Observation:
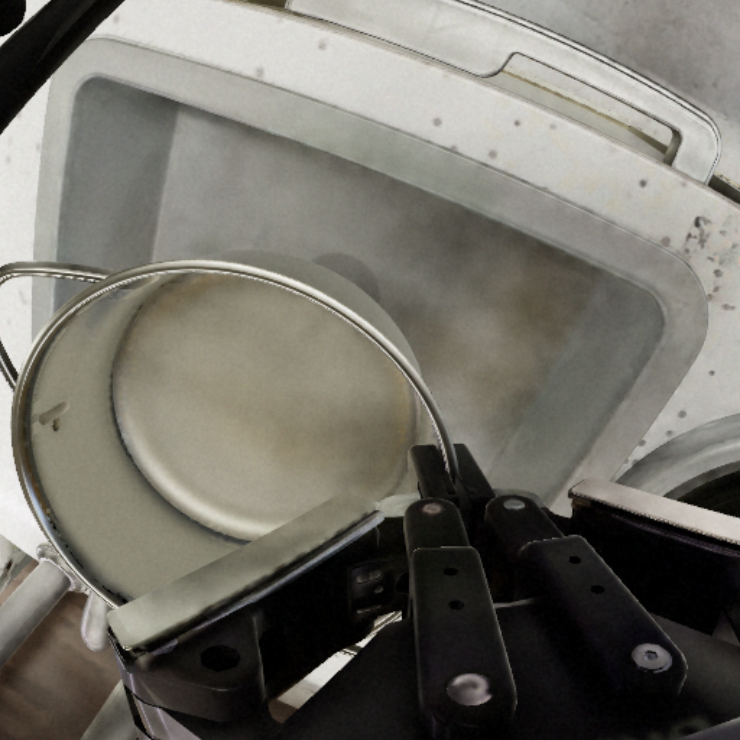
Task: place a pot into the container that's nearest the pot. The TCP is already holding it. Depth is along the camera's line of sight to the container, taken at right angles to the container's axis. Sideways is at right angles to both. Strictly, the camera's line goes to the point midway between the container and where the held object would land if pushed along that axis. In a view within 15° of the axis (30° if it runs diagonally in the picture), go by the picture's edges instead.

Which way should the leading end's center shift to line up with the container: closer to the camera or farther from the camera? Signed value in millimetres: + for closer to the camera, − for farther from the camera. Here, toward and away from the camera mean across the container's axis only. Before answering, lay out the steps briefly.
Leading end at (261, 408), container at (285, 362)
Gap along the axis ≈ 13.8 mm
Pushed straight in, it lands at (276, 389)
Its miss has a component of 26.0 px farther from the camera
Scale that way ≈ 2.08 px/mm
Offset = 26.0 / 2.08 = 12.5 mm
So: +12.5
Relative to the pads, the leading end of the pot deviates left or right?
Right
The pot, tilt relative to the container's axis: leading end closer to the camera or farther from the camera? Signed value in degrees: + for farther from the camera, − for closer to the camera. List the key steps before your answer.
Leading end at (261, 408)
50 mm back along its center line: (225, 478)
If it were straight, that would be at (193, 495)
The difference has a component of 27.8 px closer to the camera
At about 2.09 px/mm, that's 27.8 / 2.09 = 13.3 mm
Its back end leans asin(13.3 / 50) = 15° that way, so its leading end points farther from the camera
So: +15
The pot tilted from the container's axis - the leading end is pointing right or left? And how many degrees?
Left, 5 degrees
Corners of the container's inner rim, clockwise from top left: (76, 68), (679, 308), (470, 599), (50, 387)
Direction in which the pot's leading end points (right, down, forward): [0.10, -0.24, 0.96]
